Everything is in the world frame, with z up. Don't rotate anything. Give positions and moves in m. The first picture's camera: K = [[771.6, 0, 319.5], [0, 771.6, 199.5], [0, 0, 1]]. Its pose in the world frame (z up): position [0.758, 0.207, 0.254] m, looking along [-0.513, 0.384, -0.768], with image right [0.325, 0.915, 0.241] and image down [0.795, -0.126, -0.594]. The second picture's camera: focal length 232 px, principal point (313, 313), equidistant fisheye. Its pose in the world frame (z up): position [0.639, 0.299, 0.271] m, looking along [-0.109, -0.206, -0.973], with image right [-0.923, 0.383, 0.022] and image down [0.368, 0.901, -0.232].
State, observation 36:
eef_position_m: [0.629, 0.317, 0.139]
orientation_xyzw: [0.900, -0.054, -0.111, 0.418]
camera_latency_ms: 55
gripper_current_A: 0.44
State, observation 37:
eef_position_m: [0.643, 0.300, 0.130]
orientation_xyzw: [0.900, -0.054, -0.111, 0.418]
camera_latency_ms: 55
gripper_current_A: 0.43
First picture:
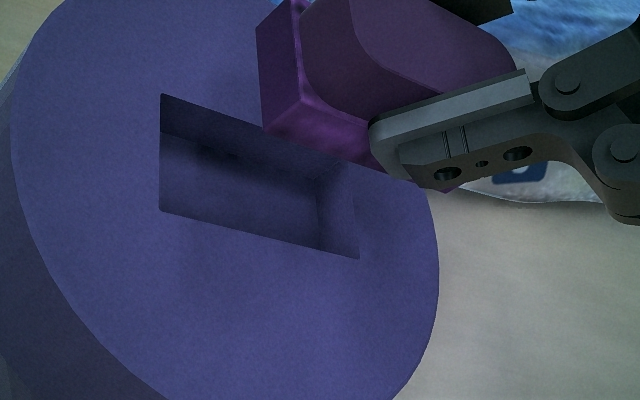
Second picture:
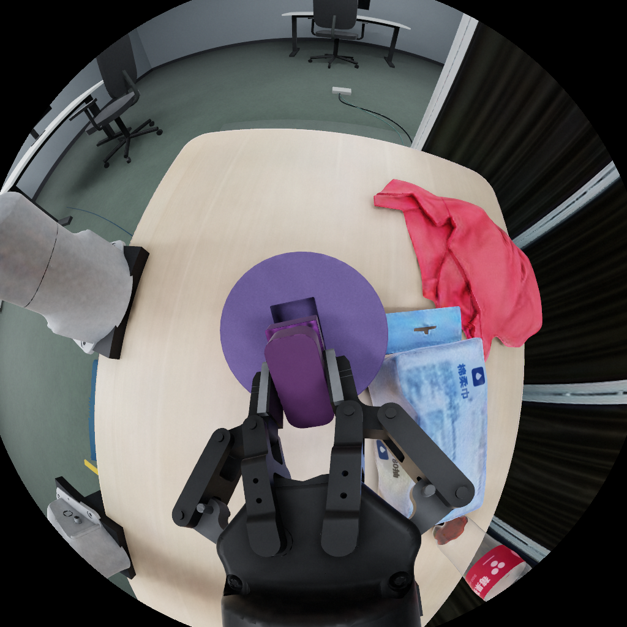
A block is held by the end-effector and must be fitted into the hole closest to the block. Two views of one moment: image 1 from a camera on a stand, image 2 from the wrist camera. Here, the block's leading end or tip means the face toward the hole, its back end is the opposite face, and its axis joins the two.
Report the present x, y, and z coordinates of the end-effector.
[0.643, 0.300, 0.130]
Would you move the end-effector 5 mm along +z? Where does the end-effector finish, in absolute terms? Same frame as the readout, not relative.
[0.643, 0.300, 0.135]
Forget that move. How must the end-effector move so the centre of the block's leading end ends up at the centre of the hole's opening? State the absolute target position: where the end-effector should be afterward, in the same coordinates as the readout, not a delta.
[0.639, 0.282, 0.101]
